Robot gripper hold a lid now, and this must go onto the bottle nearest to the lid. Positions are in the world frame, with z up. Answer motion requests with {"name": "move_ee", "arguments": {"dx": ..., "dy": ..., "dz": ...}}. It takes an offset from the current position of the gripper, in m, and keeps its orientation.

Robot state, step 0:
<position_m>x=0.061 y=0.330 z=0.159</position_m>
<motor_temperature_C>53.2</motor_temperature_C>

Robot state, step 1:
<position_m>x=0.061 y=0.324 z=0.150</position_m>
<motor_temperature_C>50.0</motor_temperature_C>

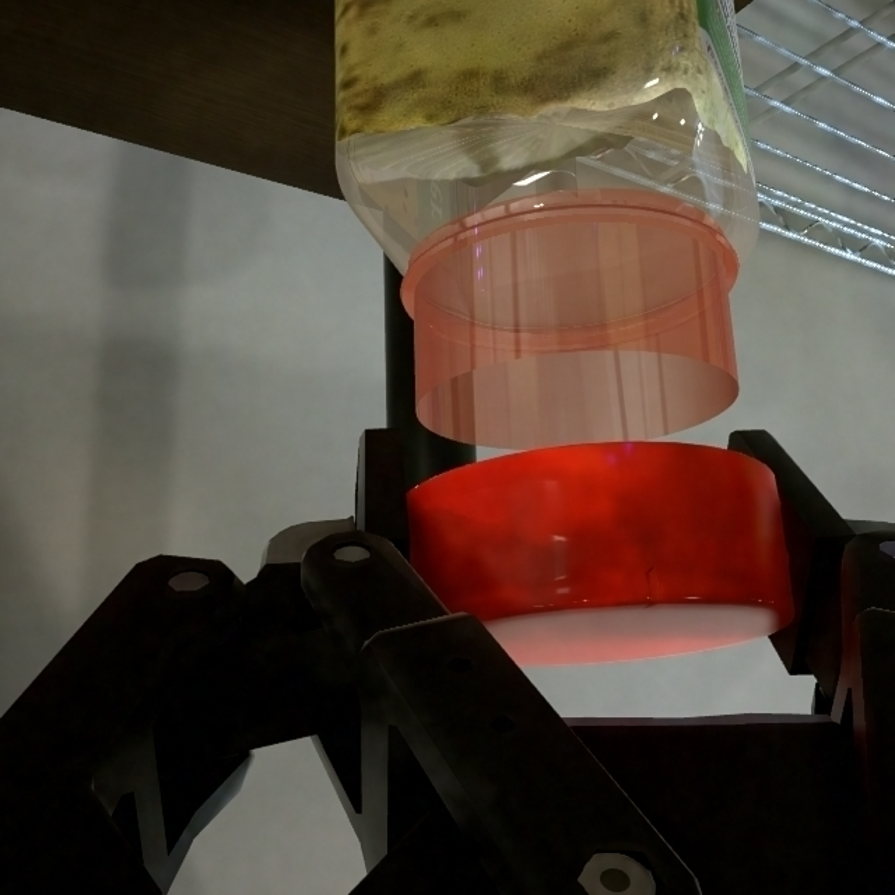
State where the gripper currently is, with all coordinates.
x=0.061 y=0.324 z=0.150

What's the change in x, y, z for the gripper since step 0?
x=0.000 y=-0.006 z=-0.009

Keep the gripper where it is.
{"name": "move_ee", "arguments": {"dx": 0.000, "dy": 0.000, "dz": 0.000}}
